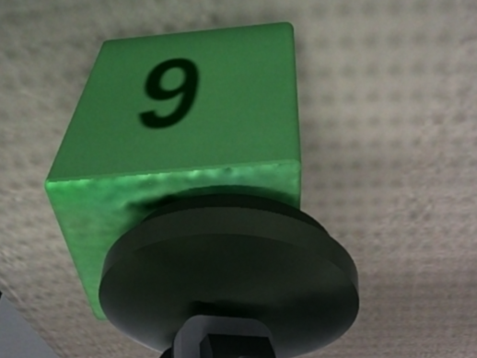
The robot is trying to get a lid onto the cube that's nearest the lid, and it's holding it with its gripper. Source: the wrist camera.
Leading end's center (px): [233, 260]
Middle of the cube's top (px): [181, 257]
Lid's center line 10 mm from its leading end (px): [231, 293]
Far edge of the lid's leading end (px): [225, 310]
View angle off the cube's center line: 56 deg
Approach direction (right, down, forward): [0.00, -0.71, 0.71]
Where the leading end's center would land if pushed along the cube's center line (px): [233, 254]
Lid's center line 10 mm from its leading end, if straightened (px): [231, 292]

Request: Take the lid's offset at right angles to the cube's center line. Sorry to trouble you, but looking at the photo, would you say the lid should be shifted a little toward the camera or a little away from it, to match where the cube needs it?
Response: away

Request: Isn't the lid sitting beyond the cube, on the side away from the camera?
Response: No

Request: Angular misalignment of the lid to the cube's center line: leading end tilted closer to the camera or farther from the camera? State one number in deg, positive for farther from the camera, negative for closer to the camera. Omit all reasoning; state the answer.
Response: -1
